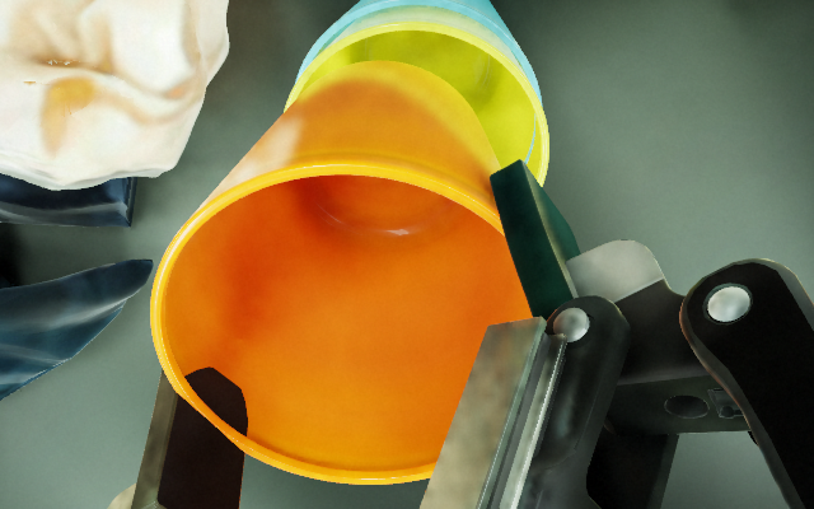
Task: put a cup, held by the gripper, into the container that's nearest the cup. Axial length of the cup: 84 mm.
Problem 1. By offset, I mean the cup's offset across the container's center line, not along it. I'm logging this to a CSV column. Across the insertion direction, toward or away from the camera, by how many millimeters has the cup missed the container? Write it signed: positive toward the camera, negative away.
2
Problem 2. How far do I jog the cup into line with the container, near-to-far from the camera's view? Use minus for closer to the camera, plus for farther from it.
+2 mm
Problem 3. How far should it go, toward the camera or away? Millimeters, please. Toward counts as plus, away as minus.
-2 mm
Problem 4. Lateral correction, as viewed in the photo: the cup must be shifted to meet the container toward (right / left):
Right
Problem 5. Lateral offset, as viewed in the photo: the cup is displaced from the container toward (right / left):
Left
